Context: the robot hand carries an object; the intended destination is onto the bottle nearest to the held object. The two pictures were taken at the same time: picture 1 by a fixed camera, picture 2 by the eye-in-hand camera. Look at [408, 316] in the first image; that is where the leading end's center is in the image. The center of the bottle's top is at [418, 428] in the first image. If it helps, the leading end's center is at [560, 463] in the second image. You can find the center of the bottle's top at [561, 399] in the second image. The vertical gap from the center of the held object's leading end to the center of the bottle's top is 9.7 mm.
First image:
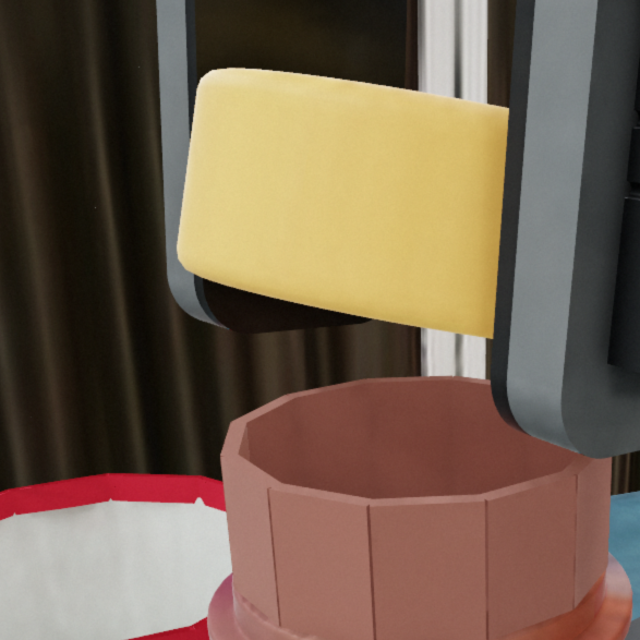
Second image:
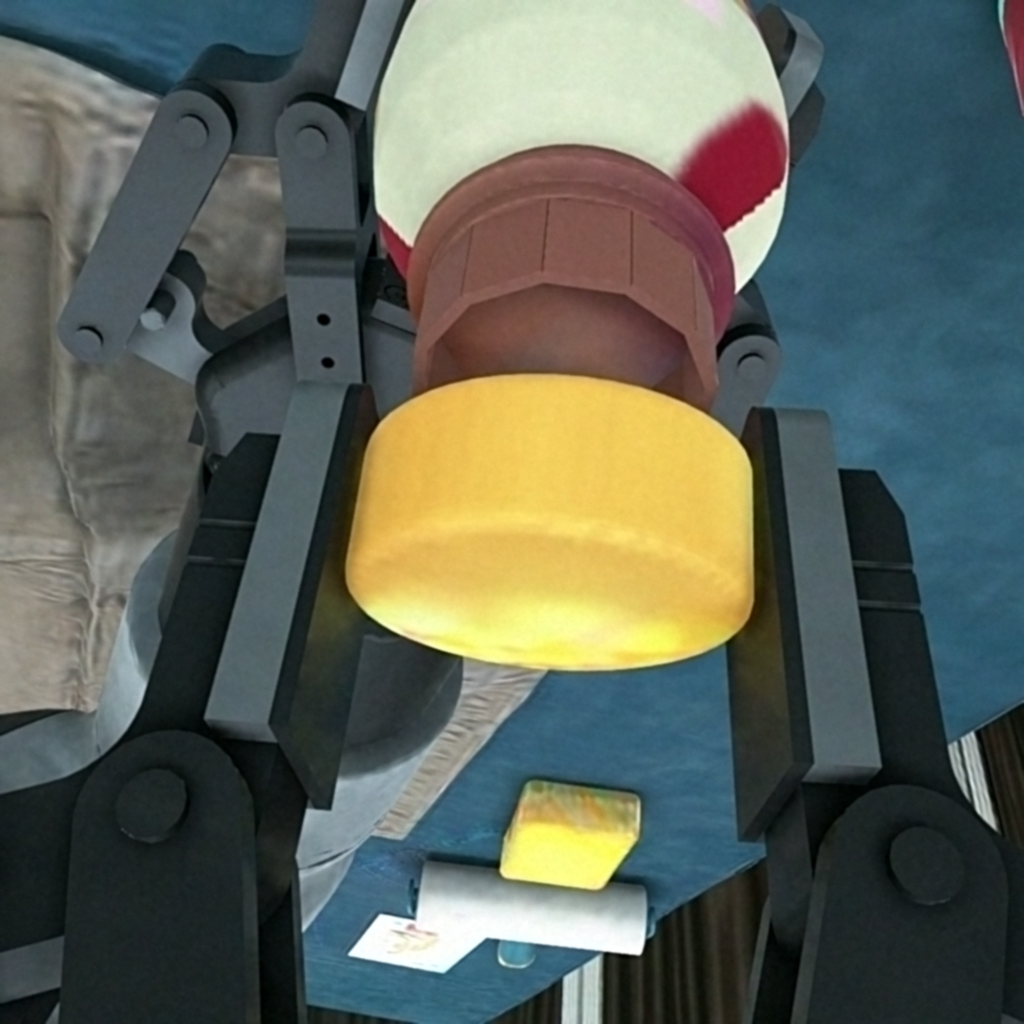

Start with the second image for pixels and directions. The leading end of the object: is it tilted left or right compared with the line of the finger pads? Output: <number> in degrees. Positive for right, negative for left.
0
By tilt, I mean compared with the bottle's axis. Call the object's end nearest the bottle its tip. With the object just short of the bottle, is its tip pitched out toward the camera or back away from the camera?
Out toward the camera
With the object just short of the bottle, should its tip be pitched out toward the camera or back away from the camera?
Back away from the camera
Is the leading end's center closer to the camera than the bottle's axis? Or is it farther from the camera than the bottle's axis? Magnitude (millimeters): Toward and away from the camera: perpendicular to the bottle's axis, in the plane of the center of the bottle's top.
closer, 0.4 mm
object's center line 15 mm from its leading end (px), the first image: [439, 128]
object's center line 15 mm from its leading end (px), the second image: [551, 602]
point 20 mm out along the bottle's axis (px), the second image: [548, 546]
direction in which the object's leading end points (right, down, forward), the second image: [0.08, -0.91, 0.42]
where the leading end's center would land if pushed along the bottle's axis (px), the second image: [565, 396]
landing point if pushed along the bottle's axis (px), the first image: [411, 427]
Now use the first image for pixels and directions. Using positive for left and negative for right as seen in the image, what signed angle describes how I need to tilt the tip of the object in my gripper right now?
-11°
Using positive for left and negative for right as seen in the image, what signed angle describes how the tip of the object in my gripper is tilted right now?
11°
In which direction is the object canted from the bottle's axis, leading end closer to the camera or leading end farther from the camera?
closer
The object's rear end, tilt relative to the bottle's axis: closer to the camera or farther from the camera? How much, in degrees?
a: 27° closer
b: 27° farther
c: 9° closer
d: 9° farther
d
